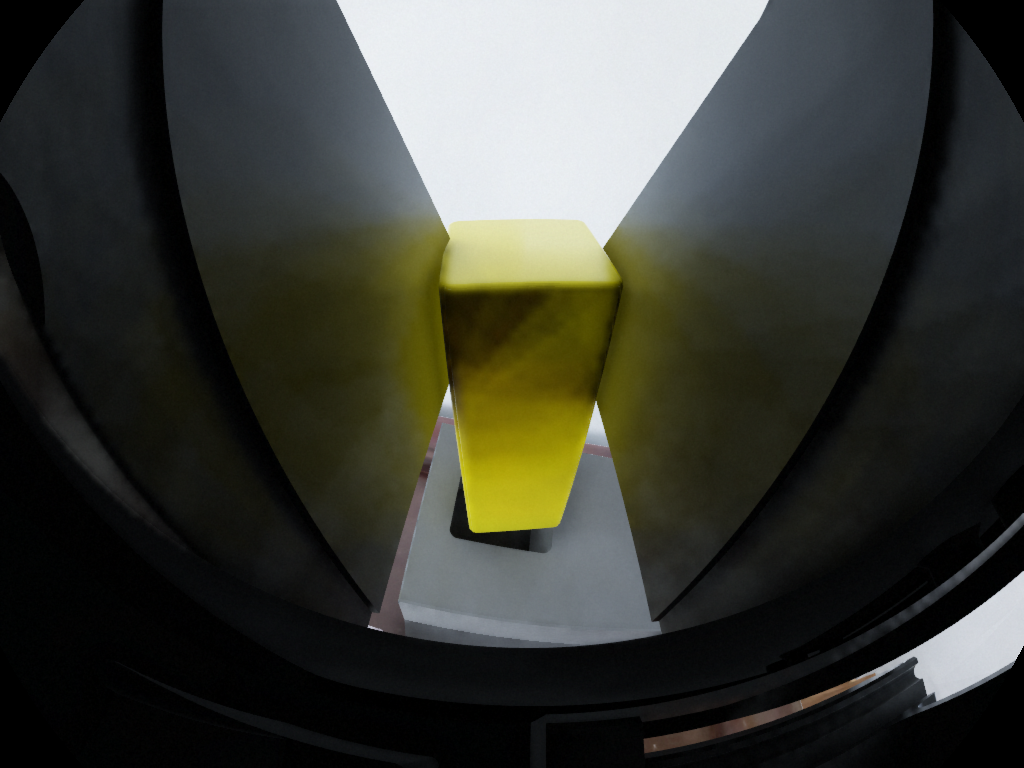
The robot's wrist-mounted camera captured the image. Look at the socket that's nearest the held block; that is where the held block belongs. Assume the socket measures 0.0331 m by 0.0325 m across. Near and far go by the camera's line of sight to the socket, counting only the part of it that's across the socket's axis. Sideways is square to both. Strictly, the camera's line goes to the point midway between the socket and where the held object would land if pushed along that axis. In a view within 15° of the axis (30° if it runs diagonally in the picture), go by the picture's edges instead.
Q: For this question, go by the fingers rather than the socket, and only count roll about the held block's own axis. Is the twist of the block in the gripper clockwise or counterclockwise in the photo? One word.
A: counterclockwise
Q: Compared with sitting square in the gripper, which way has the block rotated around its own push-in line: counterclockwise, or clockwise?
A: It has rotated counterclockwise, by 7 degrees.
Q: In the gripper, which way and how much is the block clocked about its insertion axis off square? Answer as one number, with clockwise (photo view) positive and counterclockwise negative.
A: -7°
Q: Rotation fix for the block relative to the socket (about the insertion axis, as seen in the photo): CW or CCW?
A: CW
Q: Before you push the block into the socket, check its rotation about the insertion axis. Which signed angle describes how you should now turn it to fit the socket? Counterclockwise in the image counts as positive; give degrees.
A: -11°
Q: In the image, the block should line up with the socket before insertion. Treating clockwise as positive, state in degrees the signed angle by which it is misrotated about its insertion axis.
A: -11°
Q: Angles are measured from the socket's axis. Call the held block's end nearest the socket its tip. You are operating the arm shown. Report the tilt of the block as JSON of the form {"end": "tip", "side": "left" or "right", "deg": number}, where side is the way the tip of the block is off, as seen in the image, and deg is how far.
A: {"end": "tip", "side": "right", "deg": 11}
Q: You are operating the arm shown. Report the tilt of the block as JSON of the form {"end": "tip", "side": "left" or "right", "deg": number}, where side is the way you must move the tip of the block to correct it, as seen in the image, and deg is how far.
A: {"end": "tip", "side": "left", "deg": 11}
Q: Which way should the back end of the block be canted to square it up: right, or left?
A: It should be canted right.
